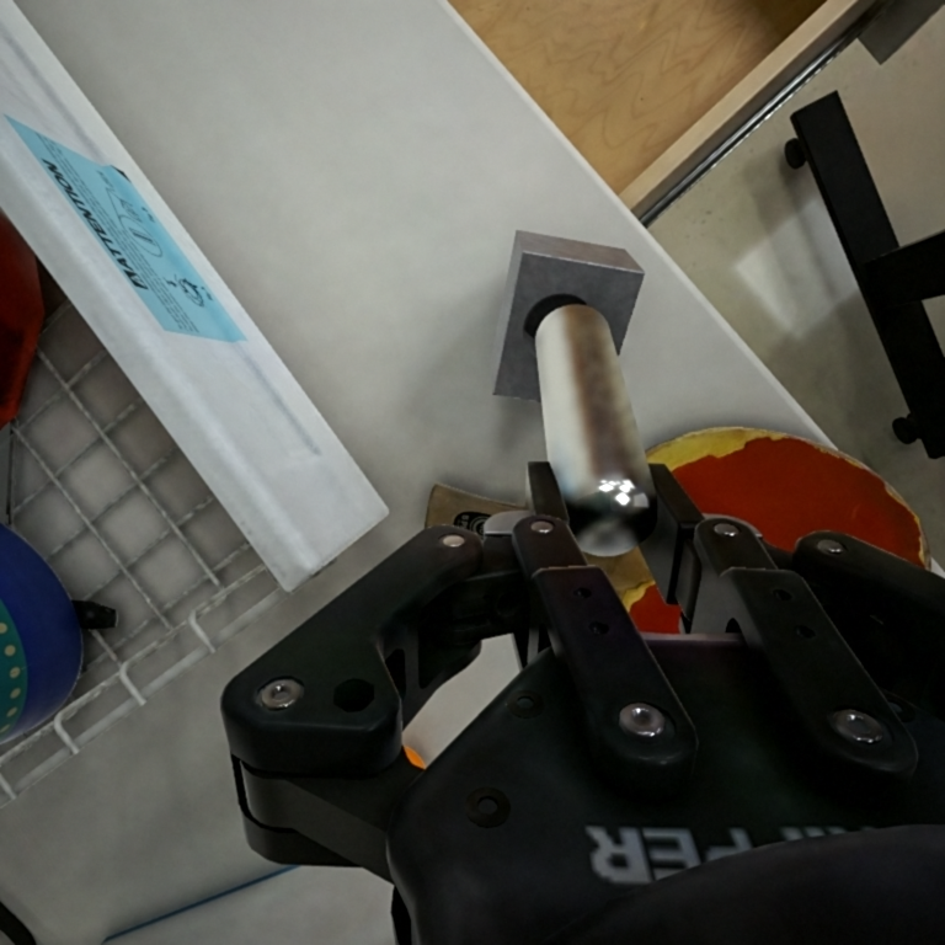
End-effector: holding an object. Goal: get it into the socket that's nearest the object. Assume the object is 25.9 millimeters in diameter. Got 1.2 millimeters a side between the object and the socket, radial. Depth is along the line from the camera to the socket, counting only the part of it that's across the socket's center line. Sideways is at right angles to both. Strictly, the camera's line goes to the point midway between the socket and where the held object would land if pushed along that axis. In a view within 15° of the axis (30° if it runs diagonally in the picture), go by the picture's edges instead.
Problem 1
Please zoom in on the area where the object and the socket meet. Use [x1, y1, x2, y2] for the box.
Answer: [360, 190, 700, 530]
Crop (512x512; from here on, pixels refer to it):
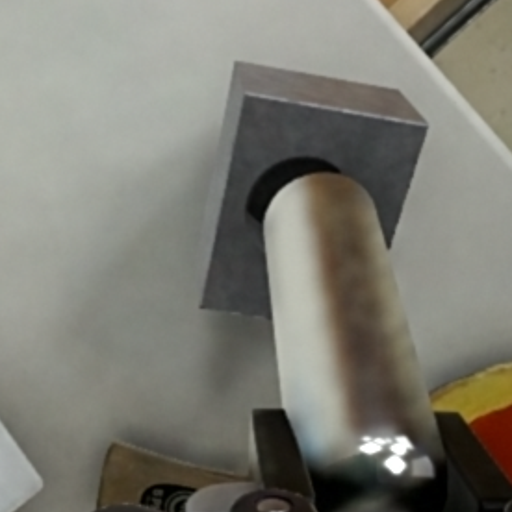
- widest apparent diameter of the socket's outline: 114 px
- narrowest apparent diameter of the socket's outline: 104 px
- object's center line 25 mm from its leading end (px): (330, 280)
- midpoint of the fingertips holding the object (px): (348, 459)
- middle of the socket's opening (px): (299, 211)
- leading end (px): (318, 220)
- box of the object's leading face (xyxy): [263, 170, 374, 266]
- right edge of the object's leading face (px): (373, 201)
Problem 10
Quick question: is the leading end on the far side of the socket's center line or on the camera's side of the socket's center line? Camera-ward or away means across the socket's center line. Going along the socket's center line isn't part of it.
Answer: camera's side
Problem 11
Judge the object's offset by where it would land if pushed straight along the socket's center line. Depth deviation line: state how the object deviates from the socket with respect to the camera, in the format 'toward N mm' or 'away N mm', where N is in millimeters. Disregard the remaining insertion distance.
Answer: toward 4.2 mm
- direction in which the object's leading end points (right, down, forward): [0.02, -0.68, 0.73]
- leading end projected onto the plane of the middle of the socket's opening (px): (307, 191)
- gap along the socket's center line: 0.0208 m
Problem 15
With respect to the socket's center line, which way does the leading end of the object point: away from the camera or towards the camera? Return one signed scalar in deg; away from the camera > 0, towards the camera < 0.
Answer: -9
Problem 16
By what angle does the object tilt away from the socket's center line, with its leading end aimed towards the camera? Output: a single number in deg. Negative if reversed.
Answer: 9
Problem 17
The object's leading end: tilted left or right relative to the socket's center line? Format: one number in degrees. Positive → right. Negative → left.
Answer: 5
